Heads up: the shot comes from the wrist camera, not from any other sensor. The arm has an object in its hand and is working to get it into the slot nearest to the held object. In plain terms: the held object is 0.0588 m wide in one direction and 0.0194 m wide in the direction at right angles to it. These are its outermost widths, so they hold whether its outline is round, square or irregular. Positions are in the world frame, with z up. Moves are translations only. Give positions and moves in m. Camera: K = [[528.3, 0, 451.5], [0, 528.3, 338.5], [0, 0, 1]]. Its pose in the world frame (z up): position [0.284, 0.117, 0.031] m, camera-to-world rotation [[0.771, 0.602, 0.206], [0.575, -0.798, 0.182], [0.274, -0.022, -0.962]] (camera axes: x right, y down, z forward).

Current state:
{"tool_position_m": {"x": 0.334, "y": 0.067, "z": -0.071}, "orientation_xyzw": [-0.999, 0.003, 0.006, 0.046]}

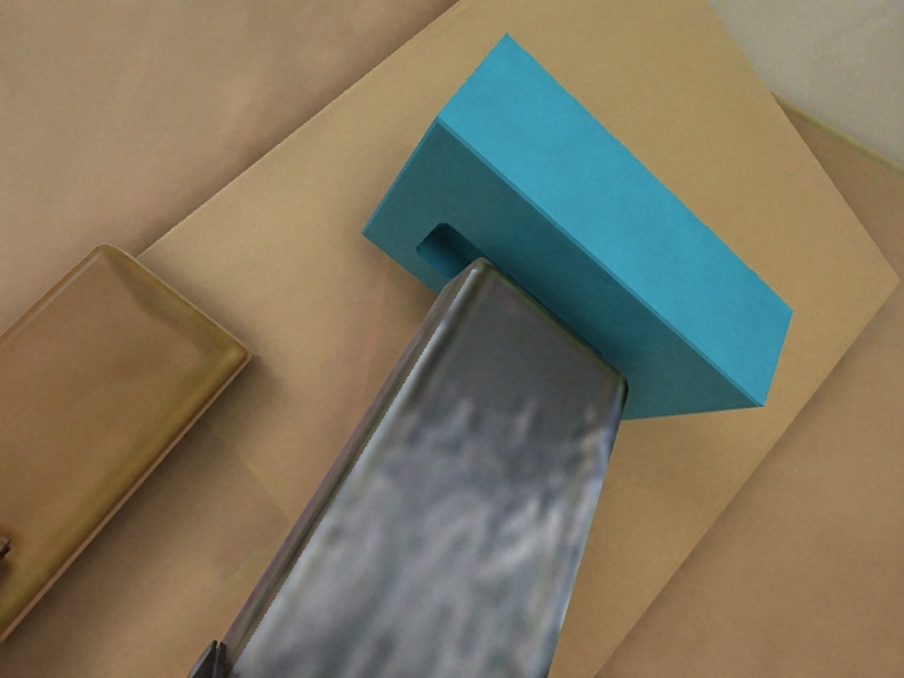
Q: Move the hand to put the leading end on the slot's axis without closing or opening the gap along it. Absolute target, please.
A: {"x": 0.324, "y": 0.065, "z": -0.078}
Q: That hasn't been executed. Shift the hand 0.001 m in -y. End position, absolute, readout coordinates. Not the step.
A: {"x": 0.334, "y": 0.066, "z": -0.071}
